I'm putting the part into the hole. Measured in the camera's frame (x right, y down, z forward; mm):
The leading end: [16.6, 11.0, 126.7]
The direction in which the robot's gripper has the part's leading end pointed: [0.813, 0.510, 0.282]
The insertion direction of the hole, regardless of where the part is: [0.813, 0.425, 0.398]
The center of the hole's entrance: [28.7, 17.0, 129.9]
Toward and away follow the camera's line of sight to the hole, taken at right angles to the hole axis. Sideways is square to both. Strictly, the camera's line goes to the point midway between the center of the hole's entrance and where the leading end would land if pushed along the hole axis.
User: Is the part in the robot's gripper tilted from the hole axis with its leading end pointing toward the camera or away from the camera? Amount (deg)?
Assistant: Toward, 6.9 degrees
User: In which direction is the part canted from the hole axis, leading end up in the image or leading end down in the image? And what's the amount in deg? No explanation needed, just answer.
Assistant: Down, 4.4 degrees
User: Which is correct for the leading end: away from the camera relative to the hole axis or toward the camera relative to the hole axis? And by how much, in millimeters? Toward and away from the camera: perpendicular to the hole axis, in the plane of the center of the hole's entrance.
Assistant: Away, 2.4 mm
